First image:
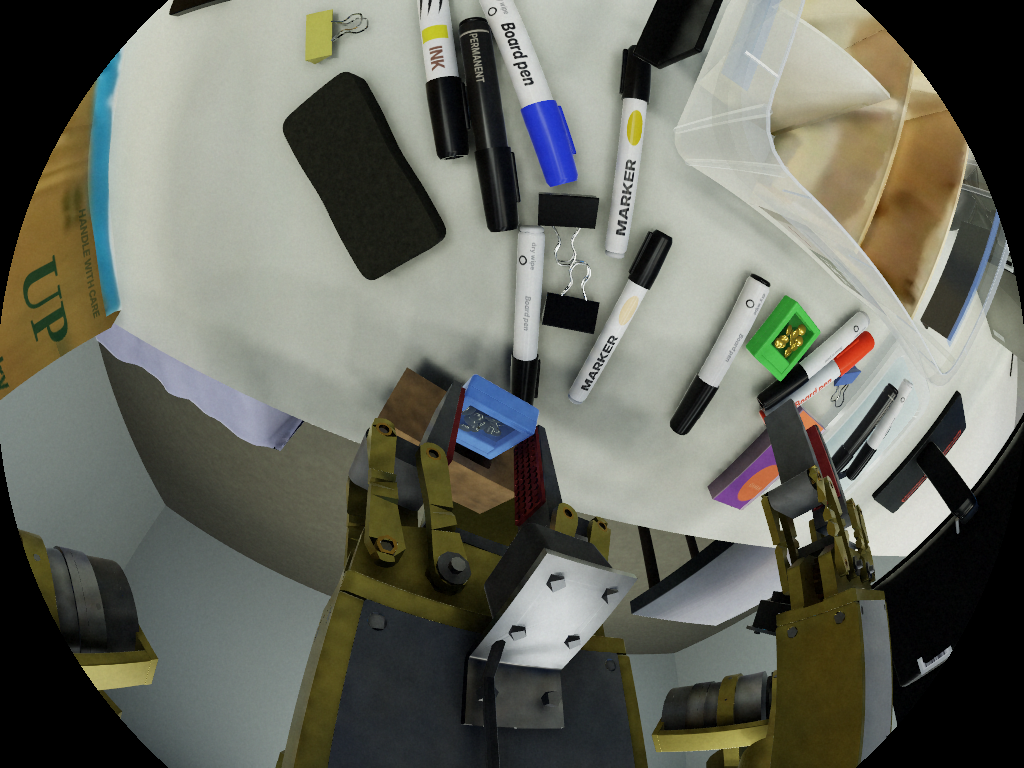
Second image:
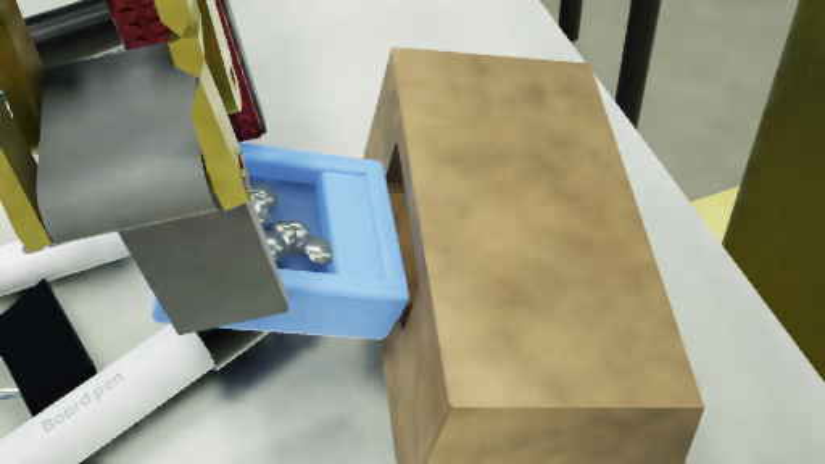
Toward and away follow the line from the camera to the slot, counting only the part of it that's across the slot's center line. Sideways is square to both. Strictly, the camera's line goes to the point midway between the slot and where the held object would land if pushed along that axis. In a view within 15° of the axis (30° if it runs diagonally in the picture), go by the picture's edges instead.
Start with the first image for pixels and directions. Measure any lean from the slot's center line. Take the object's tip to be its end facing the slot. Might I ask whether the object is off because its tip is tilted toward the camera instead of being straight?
No

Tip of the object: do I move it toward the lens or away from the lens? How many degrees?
Toward the lens, 8°

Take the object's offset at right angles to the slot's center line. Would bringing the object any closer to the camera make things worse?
No

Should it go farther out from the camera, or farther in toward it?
Farther in toward the camera, 3.0 mm.

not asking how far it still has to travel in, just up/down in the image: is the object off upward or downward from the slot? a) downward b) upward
b
